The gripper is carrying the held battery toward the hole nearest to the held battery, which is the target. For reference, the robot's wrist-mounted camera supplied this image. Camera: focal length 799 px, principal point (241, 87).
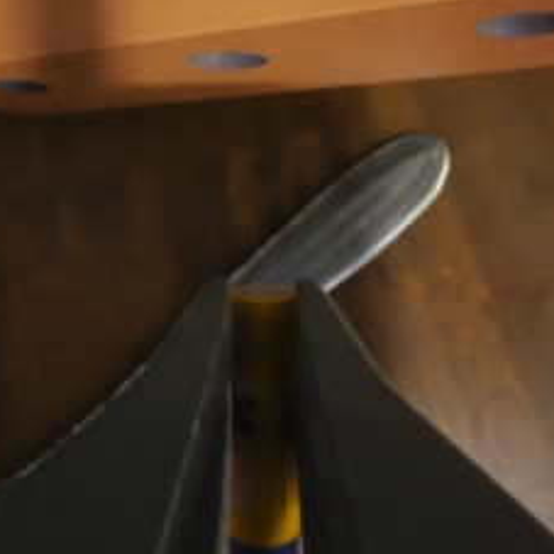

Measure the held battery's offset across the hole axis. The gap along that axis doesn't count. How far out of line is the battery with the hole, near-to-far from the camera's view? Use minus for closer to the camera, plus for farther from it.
-5.6 mm

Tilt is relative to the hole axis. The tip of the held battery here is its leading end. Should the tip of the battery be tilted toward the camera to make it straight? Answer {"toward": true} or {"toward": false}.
{"toward": false}

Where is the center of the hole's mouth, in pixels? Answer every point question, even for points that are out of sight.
(229, 61)

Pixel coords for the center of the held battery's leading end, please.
(262, 291)

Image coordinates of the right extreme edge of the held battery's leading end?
(298, 291)

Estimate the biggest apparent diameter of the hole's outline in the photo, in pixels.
75

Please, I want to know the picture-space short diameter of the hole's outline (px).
17

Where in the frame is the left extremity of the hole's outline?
(191, 61)

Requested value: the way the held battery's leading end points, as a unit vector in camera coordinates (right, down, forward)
[0.00, -1.00, 0.02]

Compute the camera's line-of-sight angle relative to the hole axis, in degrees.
77

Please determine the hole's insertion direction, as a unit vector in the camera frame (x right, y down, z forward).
[0.00, -0.98, 0.20]

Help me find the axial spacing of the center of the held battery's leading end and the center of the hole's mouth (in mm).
35.0

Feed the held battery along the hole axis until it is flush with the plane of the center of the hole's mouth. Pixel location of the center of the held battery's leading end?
(262, 52)
